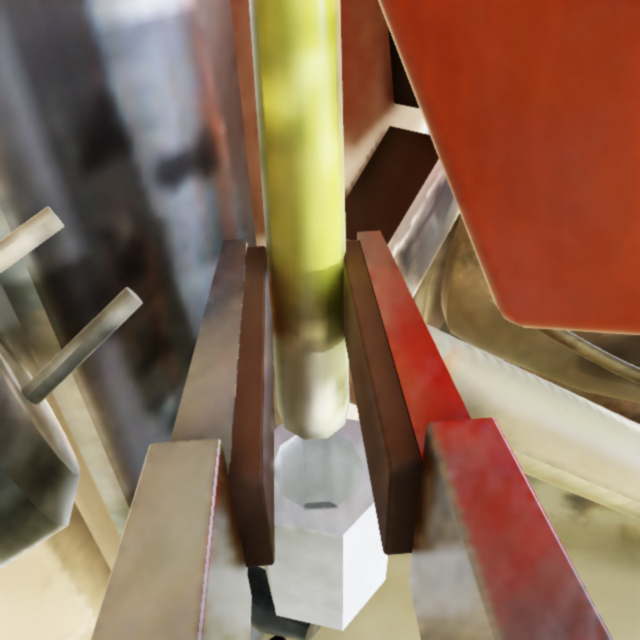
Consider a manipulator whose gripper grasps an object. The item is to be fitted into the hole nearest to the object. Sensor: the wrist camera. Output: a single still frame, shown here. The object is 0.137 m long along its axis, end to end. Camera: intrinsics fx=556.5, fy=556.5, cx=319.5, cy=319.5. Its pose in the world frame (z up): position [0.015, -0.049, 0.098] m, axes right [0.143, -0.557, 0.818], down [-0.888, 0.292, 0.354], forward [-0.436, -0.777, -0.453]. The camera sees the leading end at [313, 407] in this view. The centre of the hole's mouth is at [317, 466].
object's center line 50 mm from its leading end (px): [303, 181]
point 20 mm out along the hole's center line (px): [315, 404]
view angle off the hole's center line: 35.3 deg
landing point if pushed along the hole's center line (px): [315, 455]
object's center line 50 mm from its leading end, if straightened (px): [302, 173]

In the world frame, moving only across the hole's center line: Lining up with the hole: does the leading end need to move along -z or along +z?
+z

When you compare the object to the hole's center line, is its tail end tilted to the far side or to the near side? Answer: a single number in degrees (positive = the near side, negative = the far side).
2.6

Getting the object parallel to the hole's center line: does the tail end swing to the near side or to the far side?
far side

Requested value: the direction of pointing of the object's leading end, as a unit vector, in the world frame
[-0.95, -0.32, -0.03]

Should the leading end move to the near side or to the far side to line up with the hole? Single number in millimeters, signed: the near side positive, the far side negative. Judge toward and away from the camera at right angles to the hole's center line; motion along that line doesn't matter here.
2.9

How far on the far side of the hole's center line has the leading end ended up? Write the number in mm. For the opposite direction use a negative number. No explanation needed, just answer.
2.9
